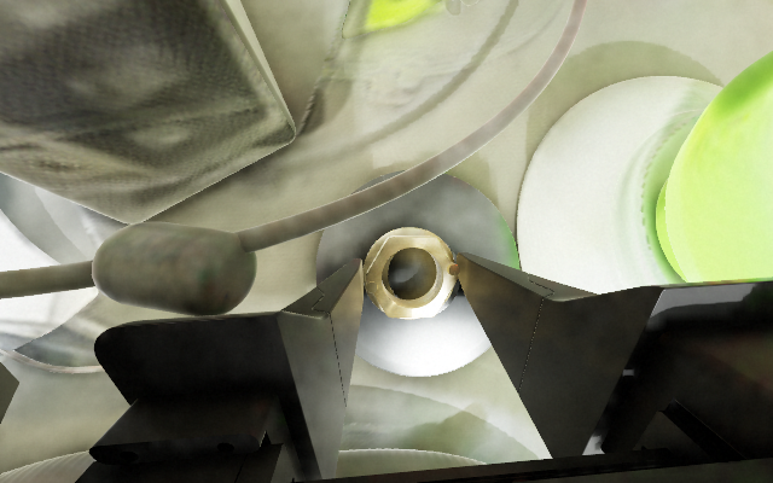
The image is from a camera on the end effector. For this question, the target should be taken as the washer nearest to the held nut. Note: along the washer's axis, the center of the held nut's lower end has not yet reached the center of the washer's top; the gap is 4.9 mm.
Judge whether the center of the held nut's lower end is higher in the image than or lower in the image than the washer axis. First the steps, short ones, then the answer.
Leading end at (408, 272), washer at (419, 274)
Gap along the axis ≈ 4.9 mm
Pushed straight on, it lands at (407, 272)
Its miss has a component of 2.5 px up in the image
Scale that way ≈ 1.91 px/mm
Offset = 2.5 / 1.91 = 1.3 mm
=> higher
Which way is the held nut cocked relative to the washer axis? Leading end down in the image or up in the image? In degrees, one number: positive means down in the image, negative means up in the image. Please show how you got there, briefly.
Leading end at (408, 272)
10 mm back along its center line: (412, 277)
If it were straight, that would be at (412, 273)
The difference has a component of 3.9 px down in the image
At about 2.18 px/mm, that's 3.9 / 2.18 = 1.8 mm
Its rear end leans asin(1.8 / 10) = 10° that way, so its leading end points up in the image
=> -10
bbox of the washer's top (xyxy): [376, 232, 461, 318]
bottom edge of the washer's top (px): (419, 318)
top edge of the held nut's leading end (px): (409, 227)
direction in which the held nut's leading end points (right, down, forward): [-0.05, -0.09, 0.99]
